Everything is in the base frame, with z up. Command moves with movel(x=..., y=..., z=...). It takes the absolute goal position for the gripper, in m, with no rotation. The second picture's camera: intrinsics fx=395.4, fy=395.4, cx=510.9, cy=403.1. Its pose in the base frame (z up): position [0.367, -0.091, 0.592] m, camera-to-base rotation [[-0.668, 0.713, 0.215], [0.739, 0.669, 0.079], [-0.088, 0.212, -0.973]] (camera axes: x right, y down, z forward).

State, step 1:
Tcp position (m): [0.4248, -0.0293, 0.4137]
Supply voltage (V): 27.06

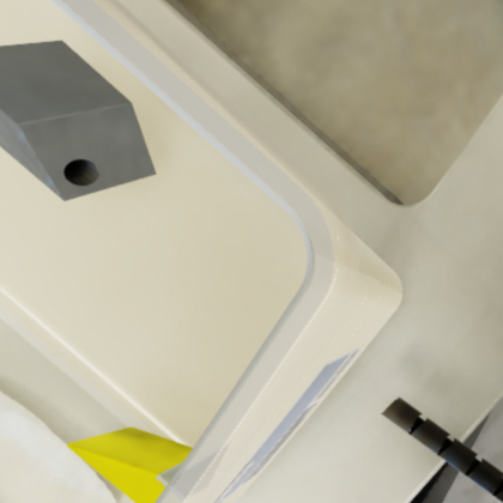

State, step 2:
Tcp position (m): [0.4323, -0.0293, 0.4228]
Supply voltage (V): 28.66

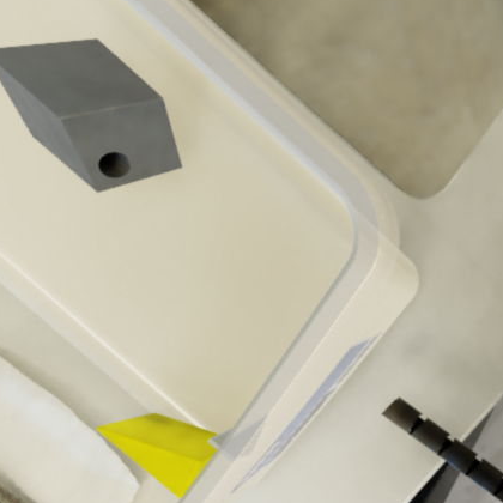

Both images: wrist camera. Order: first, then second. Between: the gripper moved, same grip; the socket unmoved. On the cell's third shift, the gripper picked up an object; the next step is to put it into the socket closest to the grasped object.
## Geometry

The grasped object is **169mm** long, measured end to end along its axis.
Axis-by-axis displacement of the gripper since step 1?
[0.0075, 0.0000, 0.0091]
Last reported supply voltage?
28.66 V
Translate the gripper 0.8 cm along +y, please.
movel(x=0.4323, y=-0.0213, z=0.4228)
